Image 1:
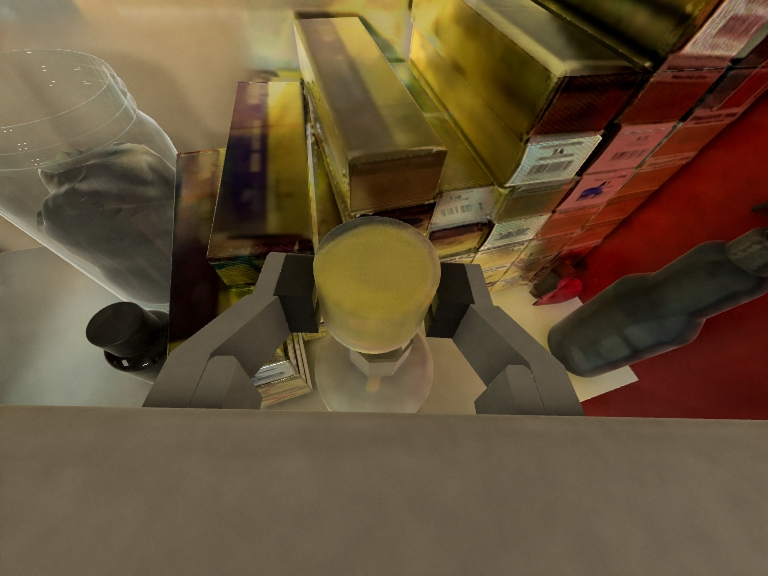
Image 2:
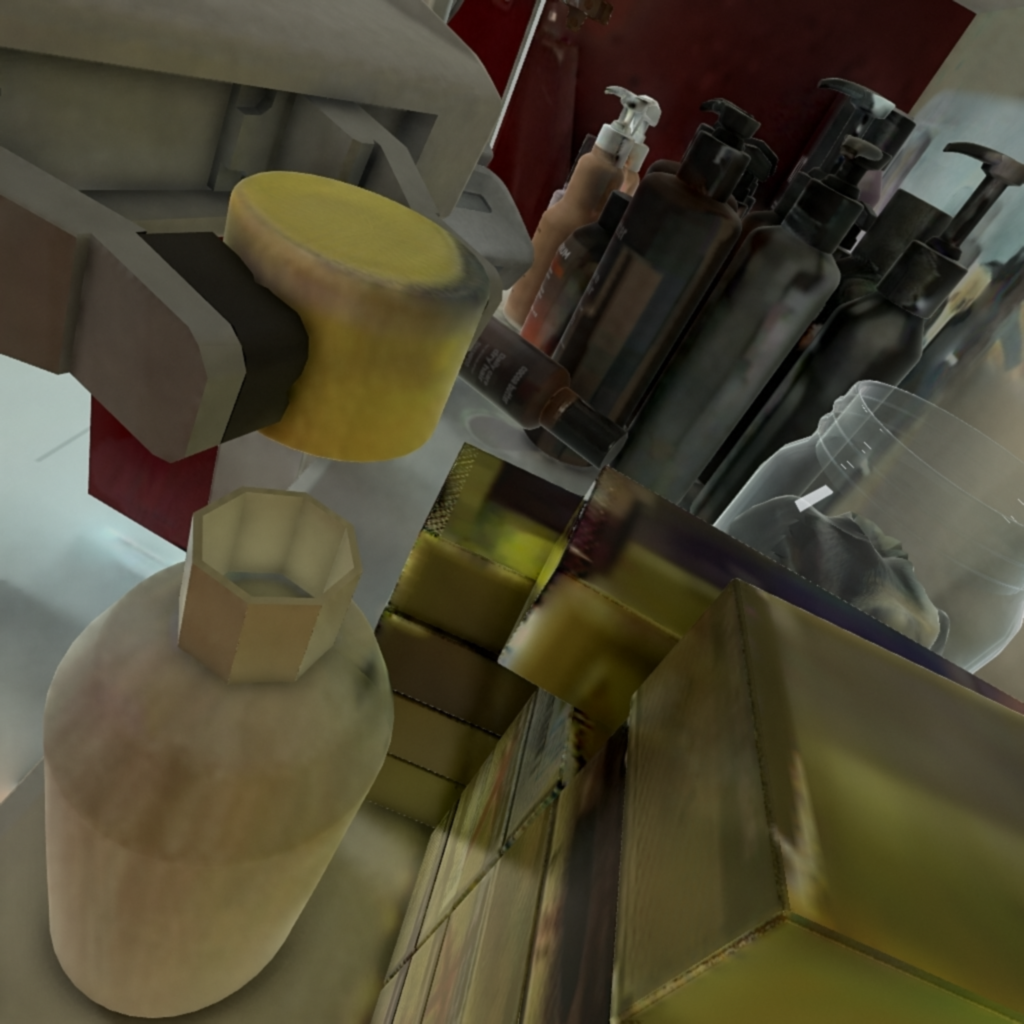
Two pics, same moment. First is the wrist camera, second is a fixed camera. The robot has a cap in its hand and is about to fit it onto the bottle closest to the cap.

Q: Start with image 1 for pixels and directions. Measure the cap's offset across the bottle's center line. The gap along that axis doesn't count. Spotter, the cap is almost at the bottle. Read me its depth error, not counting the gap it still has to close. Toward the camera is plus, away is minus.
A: +2.9 mm

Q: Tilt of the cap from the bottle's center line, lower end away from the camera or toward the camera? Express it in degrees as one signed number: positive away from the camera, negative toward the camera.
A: -1
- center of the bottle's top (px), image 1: [381, 331]
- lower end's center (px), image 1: [373, 305]
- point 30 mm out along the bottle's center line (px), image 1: [387, 296]
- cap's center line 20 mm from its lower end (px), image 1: [377, 270]
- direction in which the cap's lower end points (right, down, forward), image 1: [-0.08, 0.53, 0.84]
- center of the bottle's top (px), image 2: [279, 542]
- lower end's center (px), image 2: [326, 391]
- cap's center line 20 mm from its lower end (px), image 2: [362, 267]
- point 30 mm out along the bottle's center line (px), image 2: [320, 393]
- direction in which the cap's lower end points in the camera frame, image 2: [-0.40, 0.71, 0.58]
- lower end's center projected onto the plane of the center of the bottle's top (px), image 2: [289, 522]
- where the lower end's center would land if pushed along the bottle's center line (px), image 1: [369, 336]
